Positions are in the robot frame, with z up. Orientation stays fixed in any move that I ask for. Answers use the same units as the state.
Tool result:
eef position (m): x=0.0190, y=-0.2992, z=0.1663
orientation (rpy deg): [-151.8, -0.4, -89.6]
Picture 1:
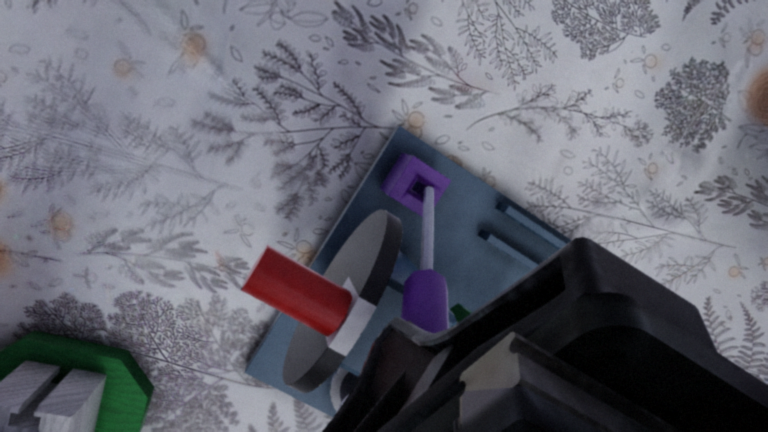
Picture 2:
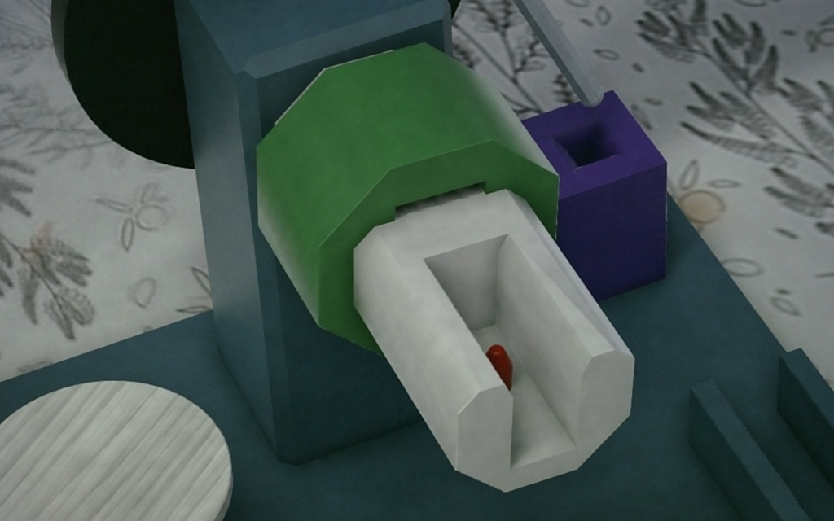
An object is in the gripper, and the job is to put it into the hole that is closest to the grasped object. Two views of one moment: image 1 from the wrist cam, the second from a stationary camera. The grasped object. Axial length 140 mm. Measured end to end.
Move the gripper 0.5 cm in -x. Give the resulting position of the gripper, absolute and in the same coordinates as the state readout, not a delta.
x=0.0140, y=-0.2992, z=0.1663
